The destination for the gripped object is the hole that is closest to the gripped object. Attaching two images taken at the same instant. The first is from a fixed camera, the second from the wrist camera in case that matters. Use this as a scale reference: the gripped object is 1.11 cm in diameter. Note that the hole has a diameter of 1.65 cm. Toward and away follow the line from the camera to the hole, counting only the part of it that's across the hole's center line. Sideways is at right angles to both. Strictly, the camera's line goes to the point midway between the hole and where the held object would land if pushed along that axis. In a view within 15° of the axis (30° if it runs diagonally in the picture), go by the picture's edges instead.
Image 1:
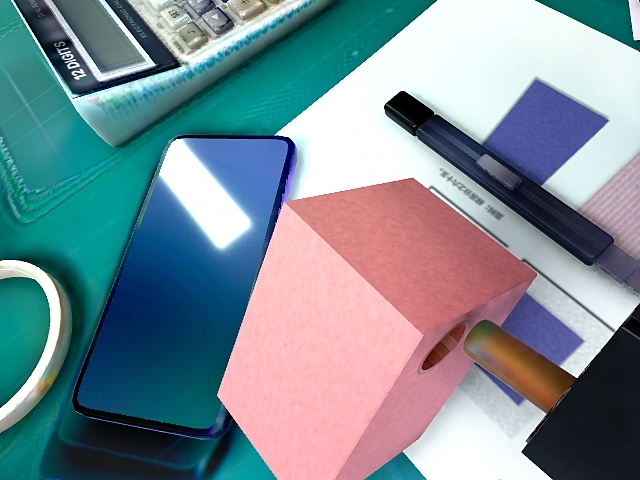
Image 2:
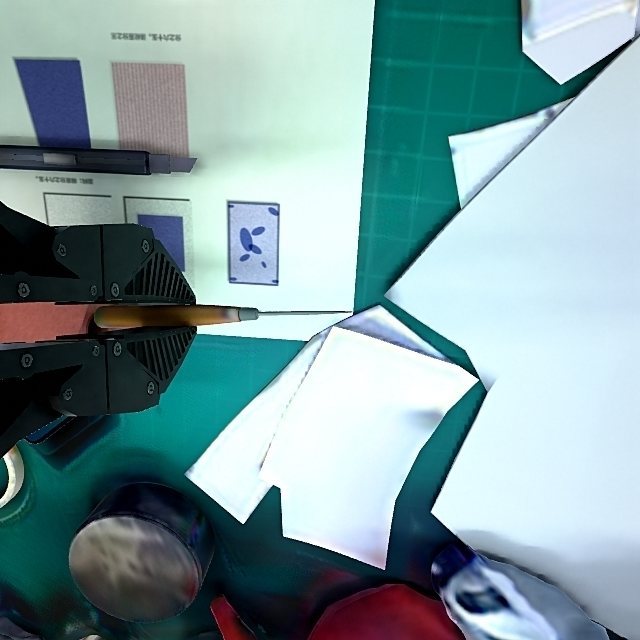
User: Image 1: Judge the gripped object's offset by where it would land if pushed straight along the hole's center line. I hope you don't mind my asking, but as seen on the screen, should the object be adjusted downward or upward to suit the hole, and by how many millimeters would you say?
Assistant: Downward, 7.9 mm
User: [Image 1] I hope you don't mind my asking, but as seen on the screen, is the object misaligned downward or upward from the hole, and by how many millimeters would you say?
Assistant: Upward, 7.9 mm
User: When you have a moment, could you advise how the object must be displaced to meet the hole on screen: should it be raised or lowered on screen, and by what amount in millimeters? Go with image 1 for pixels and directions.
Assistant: Lowered, 7.9 mm
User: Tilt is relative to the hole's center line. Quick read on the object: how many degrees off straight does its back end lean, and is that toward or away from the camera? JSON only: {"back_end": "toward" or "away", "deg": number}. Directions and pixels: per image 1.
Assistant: {"back_end": "toward", "deg": 5}
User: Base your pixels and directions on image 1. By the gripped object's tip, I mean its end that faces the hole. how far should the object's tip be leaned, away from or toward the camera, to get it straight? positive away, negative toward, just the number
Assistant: -5°
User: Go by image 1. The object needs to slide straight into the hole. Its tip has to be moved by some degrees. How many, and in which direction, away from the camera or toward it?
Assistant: 5 degrees, toward the camera.
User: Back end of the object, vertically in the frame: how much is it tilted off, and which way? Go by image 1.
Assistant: 7°, up
